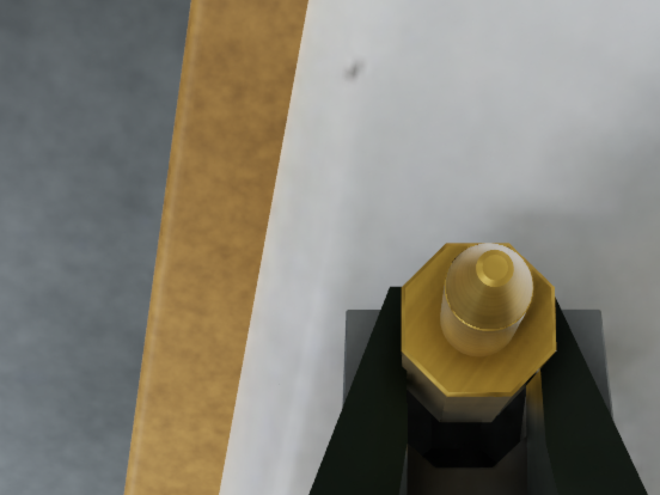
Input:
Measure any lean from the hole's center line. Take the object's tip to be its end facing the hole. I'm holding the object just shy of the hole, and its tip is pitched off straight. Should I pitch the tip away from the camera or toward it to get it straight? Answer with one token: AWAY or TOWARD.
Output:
TOWARD
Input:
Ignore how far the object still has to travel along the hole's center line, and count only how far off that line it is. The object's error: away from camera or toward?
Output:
Away from the camera.
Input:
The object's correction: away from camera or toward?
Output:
Toward the camera.
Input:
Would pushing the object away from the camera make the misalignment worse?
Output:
Yes
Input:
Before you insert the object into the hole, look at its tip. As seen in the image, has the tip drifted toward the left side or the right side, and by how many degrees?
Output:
The left side, 2 degrees
